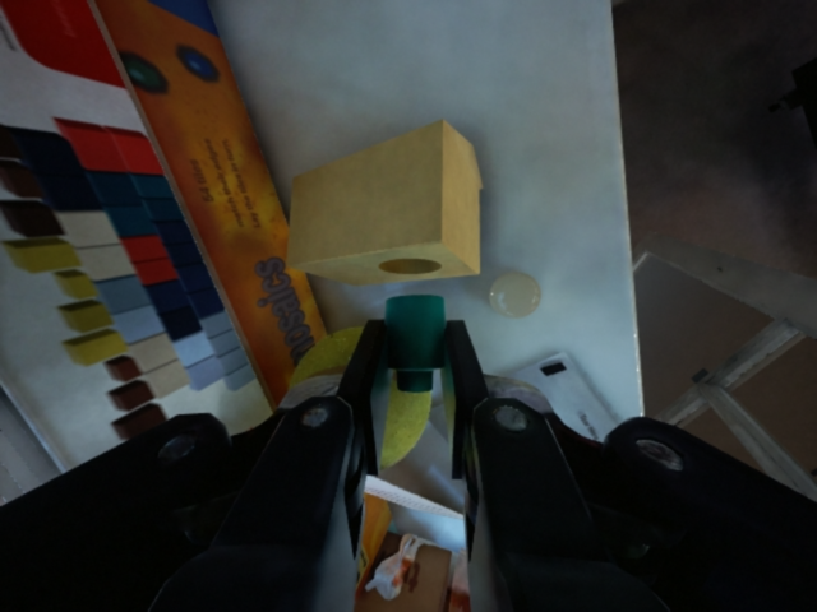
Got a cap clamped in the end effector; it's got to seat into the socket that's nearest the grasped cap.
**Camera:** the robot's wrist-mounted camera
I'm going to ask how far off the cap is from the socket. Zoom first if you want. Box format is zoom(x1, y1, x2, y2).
zoom(270, 150, 510, 390)
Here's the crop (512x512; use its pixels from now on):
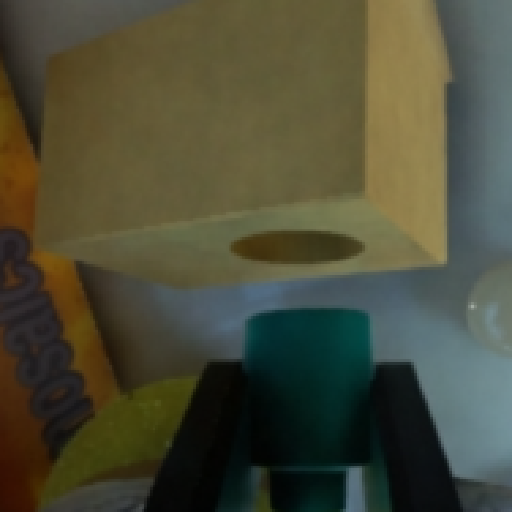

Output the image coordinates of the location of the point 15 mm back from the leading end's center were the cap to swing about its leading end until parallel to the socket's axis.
[305, 421]

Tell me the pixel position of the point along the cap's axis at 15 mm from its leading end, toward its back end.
[307, 421]

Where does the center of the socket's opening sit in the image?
[296, 249]

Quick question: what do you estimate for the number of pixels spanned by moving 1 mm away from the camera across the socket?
1.8
